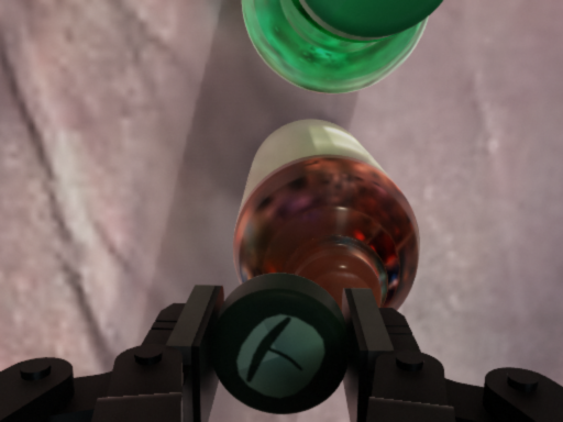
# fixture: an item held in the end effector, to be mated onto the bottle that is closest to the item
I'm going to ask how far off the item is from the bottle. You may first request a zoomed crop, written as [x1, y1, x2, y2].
[150, 132, 440, 422]
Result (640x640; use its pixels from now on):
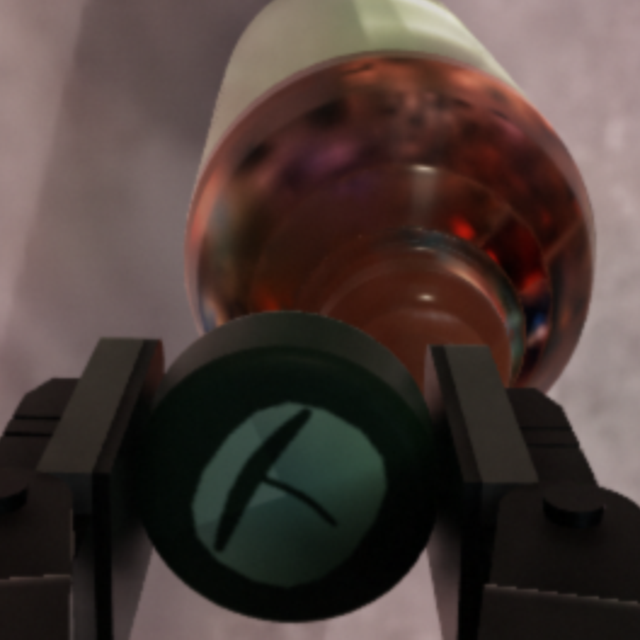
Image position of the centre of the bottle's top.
[415, 383]
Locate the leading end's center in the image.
[292, 435]
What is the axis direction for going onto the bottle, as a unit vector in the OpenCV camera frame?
[0.01, -0.26, 0.96]
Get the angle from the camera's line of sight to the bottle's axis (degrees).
25°
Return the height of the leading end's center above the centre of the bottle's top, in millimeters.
22.9 mm
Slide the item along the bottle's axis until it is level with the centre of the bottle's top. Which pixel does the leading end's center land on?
[294, 353]
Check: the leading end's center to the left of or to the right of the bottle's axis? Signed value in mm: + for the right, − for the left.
-14.9
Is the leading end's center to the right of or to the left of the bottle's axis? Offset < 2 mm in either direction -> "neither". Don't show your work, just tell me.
Left
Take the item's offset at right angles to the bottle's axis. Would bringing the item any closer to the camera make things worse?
Yes
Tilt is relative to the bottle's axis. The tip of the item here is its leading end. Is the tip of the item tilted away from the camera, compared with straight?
Yes
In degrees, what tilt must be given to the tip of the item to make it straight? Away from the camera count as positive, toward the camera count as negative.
-4°
